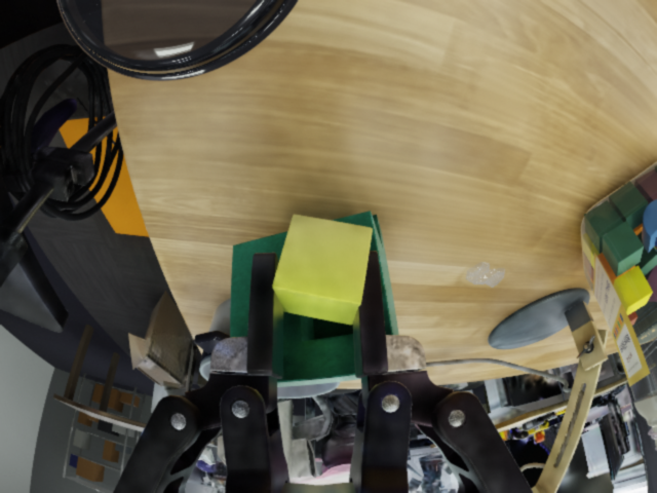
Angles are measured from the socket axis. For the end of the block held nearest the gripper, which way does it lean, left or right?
right
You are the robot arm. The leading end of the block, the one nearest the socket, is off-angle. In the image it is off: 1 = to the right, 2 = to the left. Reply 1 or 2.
2
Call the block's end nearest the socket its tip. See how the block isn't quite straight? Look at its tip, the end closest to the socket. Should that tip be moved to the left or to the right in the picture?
Right
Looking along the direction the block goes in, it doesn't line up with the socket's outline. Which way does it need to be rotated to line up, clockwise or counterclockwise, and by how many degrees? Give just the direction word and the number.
counterclockwise 17
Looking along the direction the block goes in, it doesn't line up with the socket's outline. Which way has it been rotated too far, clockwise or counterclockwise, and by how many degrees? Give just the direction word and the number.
clockwise 17
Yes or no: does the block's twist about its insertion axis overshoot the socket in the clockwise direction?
Yes
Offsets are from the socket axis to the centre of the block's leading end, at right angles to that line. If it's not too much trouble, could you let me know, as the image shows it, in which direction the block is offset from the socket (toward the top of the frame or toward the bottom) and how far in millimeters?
Toward the top of the frame, 5 mm
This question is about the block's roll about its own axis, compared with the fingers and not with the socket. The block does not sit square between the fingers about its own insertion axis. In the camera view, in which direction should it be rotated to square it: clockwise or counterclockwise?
Counterclockwise
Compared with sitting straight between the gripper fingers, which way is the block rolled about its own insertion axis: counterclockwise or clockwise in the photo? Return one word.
clockwise
